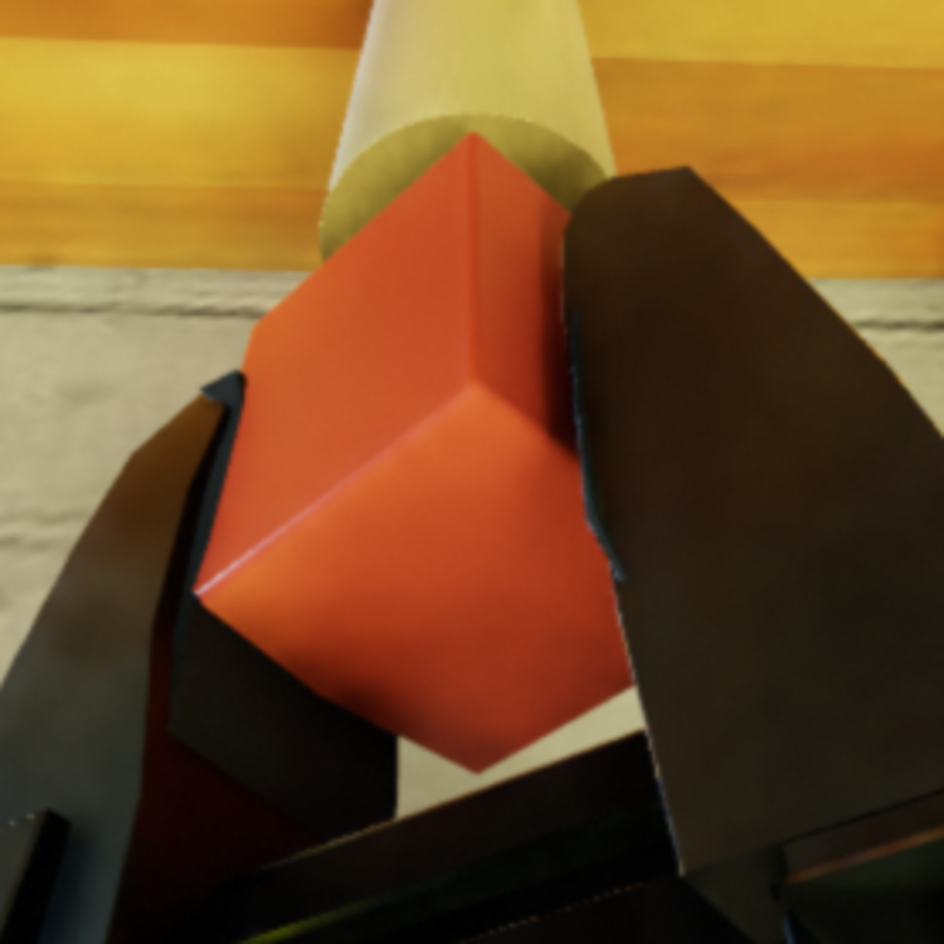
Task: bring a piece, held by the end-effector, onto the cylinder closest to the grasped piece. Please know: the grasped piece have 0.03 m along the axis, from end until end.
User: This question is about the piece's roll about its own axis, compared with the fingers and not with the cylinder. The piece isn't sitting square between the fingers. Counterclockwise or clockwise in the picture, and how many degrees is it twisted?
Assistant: Counterclockwise, 12°
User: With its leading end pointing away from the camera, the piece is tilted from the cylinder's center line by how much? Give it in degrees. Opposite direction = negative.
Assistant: 1
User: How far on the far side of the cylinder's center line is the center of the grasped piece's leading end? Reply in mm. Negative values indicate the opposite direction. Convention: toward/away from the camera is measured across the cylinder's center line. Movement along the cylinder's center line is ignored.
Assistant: 5.1
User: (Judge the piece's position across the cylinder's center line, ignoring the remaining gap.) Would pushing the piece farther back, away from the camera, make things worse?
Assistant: Yes
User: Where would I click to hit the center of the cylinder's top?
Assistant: (474, 249)
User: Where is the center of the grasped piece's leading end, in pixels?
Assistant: (476, 323)
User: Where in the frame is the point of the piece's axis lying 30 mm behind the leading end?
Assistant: (474, 607)
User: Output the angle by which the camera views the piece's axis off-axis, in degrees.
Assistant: 39°
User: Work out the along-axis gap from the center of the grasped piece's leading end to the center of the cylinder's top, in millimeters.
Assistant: 4.7 mm
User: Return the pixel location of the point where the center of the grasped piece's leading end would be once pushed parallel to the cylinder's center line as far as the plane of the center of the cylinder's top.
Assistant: (476, 292)
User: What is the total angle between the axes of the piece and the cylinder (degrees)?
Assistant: 1°
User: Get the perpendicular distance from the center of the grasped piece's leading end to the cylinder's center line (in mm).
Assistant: 5.1 mm
